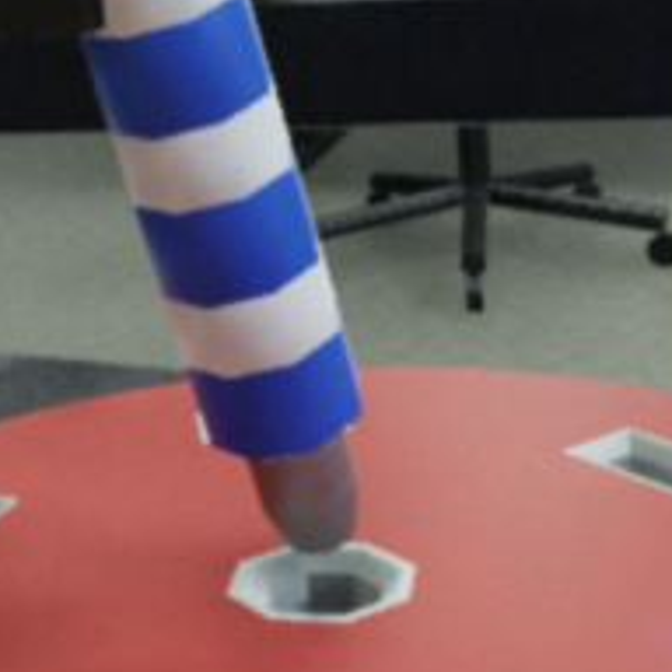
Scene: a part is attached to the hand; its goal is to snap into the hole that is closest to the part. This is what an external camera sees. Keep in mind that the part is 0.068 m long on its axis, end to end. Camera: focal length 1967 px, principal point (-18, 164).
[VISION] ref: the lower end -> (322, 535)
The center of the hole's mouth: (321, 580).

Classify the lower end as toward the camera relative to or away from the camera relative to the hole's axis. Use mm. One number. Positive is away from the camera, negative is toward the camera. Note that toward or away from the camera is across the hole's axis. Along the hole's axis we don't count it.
4.9

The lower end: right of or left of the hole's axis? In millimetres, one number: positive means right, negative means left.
0.4

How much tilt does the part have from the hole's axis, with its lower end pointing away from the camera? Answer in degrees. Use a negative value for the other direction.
10

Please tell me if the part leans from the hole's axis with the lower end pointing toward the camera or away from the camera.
away

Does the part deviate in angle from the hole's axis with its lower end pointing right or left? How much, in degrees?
right, 11°

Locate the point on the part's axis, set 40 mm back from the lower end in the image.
(186, 89)

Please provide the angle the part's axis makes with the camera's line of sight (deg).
57°

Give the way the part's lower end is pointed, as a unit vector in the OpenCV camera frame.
[0.31, 0.89, 0.34]

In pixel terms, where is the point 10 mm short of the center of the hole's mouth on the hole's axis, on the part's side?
(311, 461)

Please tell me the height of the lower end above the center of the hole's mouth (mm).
1.7 mm

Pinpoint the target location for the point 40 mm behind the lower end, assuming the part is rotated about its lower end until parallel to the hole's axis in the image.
(284, 47)

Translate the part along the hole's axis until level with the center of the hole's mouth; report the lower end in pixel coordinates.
(323, 554)
